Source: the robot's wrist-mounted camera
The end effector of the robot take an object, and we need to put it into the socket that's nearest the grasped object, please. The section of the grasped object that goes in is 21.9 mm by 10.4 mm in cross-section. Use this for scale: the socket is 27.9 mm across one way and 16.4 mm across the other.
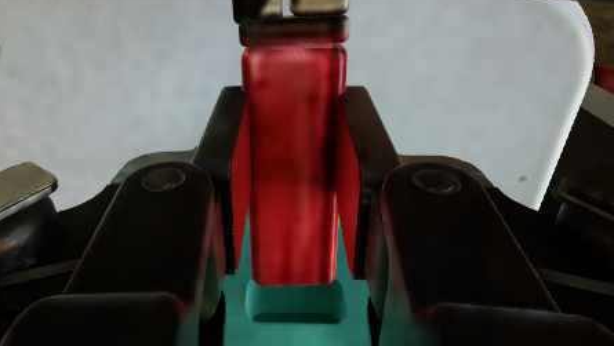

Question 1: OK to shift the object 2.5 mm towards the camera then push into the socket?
No. That move goes the wrong way. Swing the object's rear end 7.7° towards the camera, pivoting on its leading end. Twist it 2.5° clockwise, as seen from its rear end. Shift the object 2.5 mm away from the camera. Then slide it straight in.

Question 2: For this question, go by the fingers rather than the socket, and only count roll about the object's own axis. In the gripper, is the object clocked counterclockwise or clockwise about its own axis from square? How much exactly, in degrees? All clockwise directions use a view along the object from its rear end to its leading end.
Counterclockwise, 1.7°

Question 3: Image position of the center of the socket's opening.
(294, 298)

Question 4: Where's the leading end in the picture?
(292, 277)

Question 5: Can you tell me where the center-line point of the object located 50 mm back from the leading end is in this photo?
(287, 91)

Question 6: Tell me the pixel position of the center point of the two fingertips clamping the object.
(293, 126)

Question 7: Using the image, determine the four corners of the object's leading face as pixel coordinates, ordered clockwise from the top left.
(254, 267), (330, 266), (334, 289), (252, 290)

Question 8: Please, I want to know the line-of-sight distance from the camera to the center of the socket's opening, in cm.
12.1 cm

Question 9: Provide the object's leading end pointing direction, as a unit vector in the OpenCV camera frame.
[0.05, 0.93, 0.36]

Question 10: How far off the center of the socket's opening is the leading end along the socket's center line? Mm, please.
10.7 mm

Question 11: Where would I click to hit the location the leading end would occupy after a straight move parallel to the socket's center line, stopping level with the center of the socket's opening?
(293, 305)

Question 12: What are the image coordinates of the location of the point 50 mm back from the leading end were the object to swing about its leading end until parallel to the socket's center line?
(286, 101)
